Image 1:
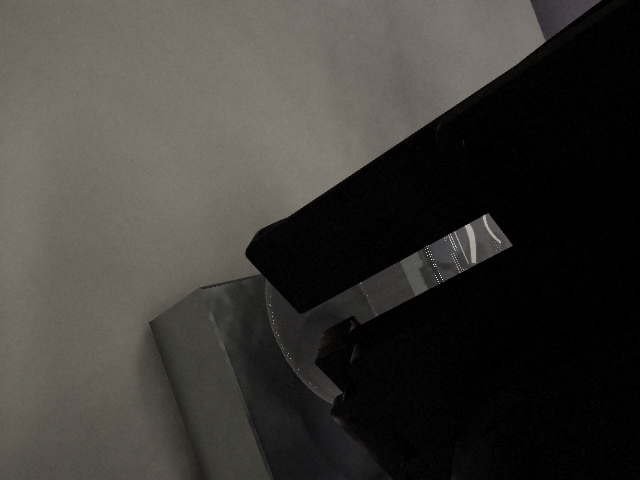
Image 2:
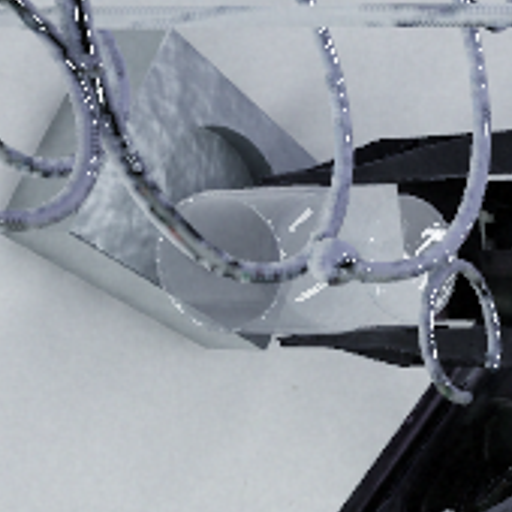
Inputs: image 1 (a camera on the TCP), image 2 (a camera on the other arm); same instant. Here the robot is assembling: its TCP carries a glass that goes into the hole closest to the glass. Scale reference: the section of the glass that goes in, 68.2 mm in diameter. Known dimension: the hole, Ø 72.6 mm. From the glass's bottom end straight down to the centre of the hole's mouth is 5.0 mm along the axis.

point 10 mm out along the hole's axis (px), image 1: (383, 381)

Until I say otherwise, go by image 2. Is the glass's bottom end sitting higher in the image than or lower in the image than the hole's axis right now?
lower

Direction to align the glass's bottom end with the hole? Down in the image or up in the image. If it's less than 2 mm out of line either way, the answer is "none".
up
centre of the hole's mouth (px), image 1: (364, 388)
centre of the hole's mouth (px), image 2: (223, 201)
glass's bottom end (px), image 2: (224, 262)

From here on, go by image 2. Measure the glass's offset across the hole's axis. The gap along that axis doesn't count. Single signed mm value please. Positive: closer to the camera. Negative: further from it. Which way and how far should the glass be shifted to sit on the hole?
-6.9

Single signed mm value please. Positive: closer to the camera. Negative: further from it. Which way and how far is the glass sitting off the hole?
6.9
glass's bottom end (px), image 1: (330, 321)

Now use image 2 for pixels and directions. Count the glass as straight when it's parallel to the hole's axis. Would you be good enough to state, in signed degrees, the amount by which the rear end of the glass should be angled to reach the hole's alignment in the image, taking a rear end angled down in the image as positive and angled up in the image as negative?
+3°
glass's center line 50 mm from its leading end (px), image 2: (305, 260)
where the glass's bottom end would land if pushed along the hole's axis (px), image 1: (322, 325)
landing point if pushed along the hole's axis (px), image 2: (215, 262)
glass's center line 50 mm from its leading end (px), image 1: (437, 266)

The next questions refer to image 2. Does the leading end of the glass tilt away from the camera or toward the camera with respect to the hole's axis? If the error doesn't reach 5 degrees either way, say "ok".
away

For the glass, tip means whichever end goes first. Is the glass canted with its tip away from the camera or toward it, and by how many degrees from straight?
Tip away from the camera, 7°
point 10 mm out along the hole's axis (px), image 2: (241, 202)

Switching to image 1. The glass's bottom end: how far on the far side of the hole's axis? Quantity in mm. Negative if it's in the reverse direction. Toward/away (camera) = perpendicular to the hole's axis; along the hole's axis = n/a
-9.0

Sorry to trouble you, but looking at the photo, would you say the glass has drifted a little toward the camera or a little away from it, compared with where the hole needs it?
toward

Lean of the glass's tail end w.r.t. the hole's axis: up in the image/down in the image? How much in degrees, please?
up, 1 degree
